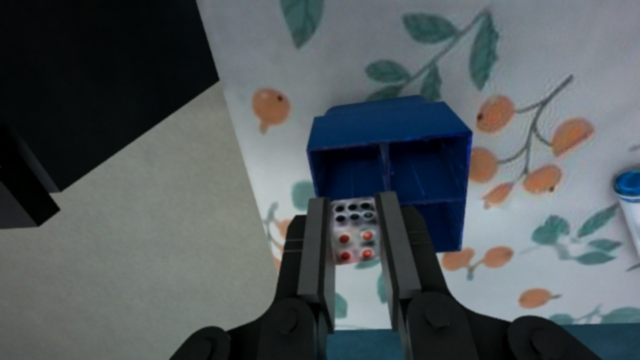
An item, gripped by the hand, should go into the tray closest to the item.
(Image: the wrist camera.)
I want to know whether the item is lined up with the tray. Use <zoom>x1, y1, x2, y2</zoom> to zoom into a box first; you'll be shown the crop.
<zoom>250, 80, 450, 280</zoom>
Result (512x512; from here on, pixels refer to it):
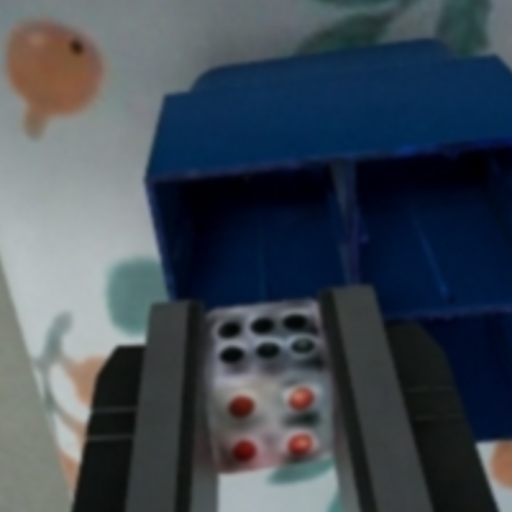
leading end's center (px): (265, 346)
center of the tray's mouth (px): (258, 253)
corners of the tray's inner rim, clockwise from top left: (153, 183), (346, 161), (354, 318), (183, 332)
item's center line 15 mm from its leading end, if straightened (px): (268, 421)
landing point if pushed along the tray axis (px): (261, 276)

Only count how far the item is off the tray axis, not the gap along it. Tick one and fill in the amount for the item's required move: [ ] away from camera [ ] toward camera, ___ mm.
Toward camera, 4.5 mm

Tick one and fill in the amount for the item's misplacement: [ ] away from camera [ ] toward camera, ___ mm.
Away from camera, 4.5 mm
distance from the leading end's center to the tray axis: 4.5 mm
